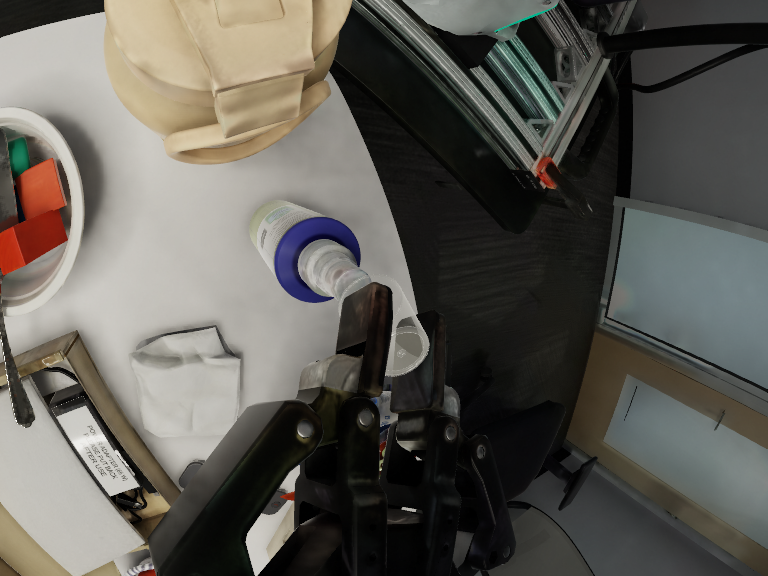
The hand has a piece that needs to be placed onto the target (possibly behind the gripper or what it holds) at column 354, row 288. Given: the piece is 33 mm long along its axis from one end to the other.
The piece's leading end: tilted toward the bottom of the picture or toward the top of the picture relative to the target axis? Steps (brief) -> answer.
Leading end at (371, 303)
30 mm back along its center line: (398, 348)
If it were straight, that would be at (408, 333)
The difference has a component of 14.2 px toward the bottom of the picture
At about 2.61 px/mm, that's 14.2 / 2.61 = 5.4 mm
Its rear end leans asin(5.4 / 30) = 10° that way, so its leading end points toward the top of the picture
=> up

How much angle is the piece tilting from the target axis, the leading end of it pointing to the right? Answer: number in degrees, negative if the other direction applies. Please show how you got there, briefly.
Leading end at (371, 303)
30 mm back along its center line: (398, 348)
If it were straight, that would be at (408, 333)
The difference has a component of 8.6 px to the left
At about 2.64 px/mm, that's 8.6 / 2.64 = 3.3 mm
Its rear end leans asin(3.3 / 30) = 6° that way, so its leading end points to the right
=> 6

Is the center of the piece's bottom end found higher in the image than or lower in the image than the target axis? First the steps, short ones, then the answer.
Leading end at (371, 303), target at (354, 288)
Gap along the axis ≈ 15.3 mm
Pushed straight on, it lands at (356, 292)
Its miss has a component of 4.1 px toward the bottom of the picture
Scale that way ≈ 2.15 px/mm
Offset = 4.1 / 2.15 = 1.9 mm
=> lower

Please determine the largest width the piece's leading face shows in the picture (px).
68

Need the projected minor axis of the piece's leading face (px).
54

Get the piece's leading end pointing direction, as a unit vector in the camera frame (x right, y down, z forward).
[-0.34, -0.47, 0.81]

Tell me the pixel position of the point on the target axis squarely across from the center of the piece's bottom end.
(368, 299)
